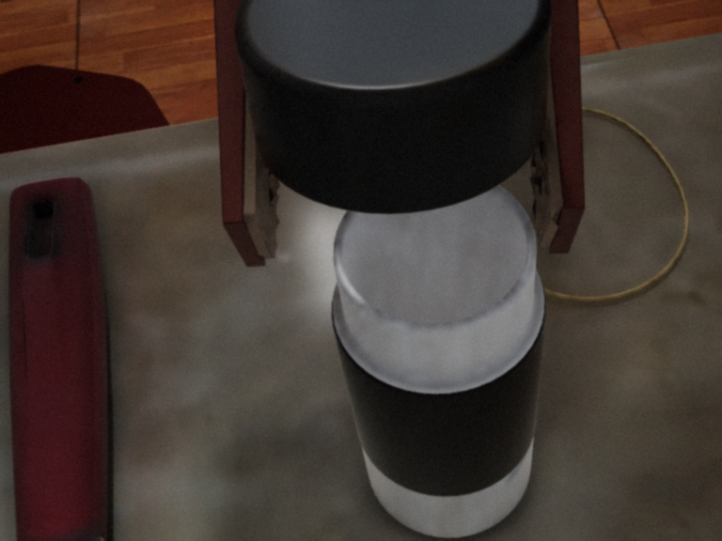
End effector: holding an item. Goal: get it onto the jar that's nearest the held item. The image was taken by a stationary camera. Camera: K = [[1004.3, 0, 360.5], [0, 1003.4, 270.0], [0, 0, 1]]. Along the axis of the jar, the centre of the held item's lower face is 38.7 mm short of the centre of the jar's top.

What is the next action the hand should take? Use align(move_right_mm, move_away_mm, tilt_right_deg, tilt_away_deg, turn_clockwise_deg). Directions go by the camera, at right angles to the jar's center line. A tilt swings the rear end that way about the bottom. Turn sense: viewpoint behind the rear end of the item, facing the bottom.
align(5.0, 1.6, 0, -10, 0)
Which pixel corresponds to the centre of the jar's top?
(434, 243)
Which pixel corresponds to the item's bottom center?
(399, 119)
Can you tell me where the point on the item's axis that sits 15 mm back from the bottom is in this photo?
(393, 44)
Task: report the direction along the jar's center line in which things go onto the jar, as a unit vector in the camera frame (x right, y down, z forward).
[0.09, 0.57, 0.81]
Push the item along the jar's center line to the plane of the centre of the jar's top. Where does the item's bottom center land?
(409, 250)
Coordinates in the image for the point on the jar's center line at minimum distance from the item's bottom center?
(427, 110)
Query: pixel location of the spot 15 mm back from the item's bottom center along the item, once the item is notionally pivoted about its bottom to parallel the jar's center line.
(394, 54)
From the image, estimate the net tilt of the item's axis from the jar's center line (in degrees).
10
